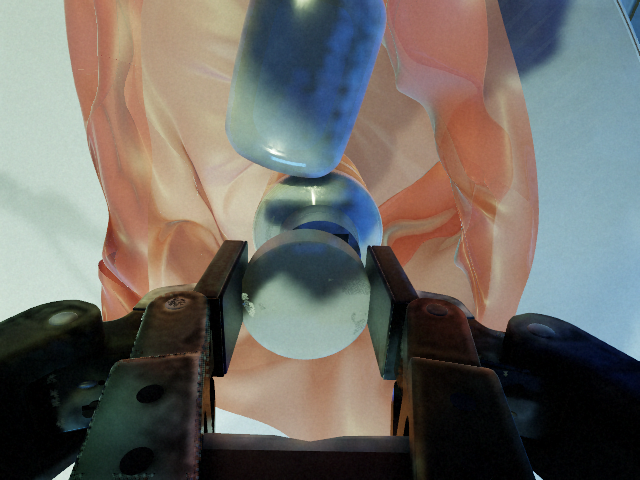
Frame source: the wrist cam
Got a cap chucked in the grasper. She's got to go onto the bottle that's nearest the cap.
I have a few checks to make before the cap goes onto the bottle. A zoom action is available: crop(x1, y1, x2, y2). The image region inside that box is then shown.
crop(190, 190, 380, 380)
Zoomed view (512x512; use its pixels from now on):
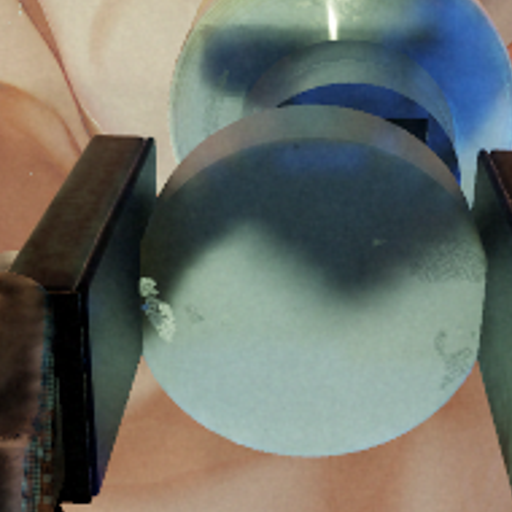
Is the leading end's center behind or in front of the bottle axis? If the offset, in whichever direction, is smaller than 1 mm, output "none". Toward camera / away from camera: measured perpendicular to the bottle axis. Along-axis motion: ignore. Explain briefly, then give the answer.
Leading end at [312, 261], bottle at [348, 188]
Gap along the axis ≈ 20.3 mm
Pushed straight on, it lands at [313, 186]
Its miss has a component of 3.2 px toward the viewer
Scale that way ≈ 6.53 px/mm
Offset = 3.2 / 6.53 = 0.5 mm
=> none
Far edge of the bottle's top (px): [350, 286]
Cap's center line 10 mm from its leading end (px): [312, 304]
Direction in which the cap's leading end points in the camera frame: [-0.03, -0.35, 0.94]
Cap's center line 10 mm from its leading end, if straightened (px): [311, 308]
